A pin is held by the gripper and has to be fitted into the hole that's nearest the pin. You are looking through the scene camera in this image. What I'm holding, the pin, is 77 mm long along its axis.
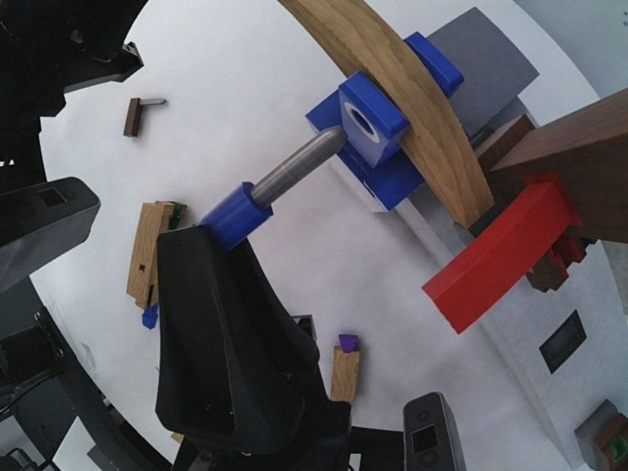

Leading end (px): [344, 130]
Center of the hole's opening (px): [362, 122]
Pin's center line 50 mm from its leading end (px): [225, 226]
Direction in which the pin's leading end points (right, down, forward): [0.78, -0.56, -0.28]

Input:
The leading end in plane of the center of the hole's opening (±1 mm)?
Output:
No
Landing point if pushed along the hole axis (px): [357, 120]

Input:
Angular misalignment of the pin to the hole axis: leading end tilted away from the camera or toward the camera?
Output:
Toward

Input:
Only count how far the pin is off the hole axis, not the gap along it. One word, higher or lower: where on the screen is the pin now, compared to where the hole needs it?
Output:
higher

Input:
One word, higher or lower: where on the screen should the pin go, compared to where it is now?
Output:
lower

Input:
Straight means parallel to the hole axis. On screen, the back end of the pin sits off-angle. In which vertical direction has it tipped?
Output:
Up

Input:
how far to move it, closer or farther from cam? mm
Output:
closer, 3.5 mm

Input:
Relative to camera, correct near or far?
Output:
Near
